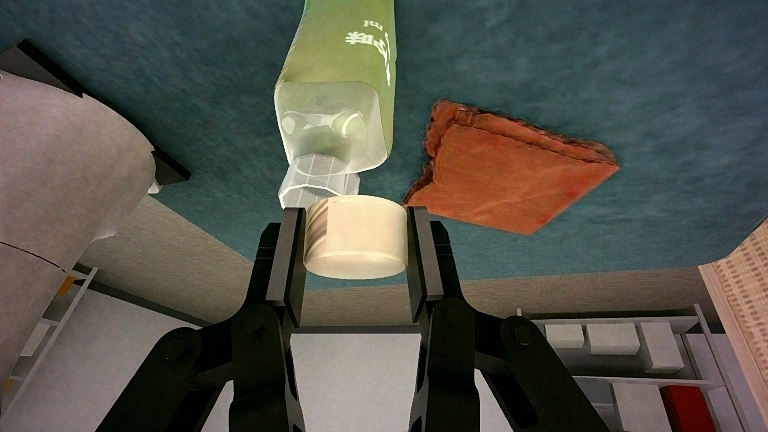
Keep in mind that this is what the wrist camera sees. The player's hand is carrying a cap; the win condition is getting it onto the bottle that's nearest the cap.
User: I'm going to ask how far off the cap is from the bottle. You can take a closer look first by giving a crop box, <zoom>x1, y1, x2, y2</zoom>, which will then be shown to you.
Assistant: <zoom>260, 80, 560, 380</zoom>
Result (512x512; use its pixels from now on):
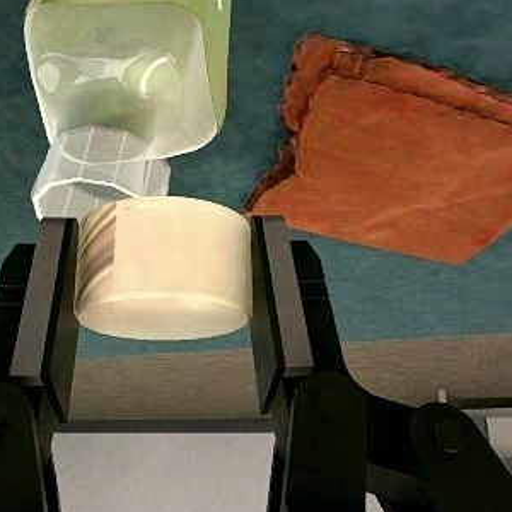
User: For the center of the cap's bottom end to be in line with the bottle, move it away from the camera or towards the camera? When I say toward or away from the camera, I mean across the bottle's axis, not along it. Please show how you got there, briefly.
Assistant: Leading end at (165, 234), bottle at (98, 218)
Gap along the axis ≈ 10.1 mm
Pushed straight on, it lands at (171, 198)
Its miss has a component of 34.3 px towards the camera
Scale that way ≈ 2.25 px/mm
Offset = 34.3 / 2.25 = 15.2 mm
Final answer: away
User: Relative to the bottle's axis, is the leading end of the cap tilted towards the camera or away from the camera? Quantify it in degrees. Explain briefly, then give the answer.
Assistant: Leading end at (165, 234)
20 mm back along its center line: (164, 321)
If it were straight, that would be at (152, 316)
The difference has a component of 5.0 px away from the camera
At about 1.93 px/mm, that's 5.0 / 1.93 = 2.6 mm
Its rear end leans asin(2.6 / 20) = 7° that way, so its leading end points towards the camera
Final answer: towards, 7 degrees
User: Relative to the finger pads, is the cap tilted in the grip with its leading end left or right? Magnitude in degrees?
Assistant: right, 2 degrees
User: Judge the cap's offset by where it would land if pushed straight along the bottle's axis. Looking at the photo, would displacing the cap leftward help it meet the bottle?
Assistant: Yes
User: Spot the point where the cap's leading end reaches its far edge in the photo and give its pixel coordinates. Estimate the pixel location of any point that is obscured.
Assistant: (153, 263)
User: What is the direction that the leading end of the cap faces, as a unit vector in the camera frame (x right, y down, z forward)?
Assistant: [-0.01, -0.92, 0.40]
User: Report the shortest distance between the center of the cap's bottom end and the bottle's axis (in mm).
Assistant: 22.4 mm
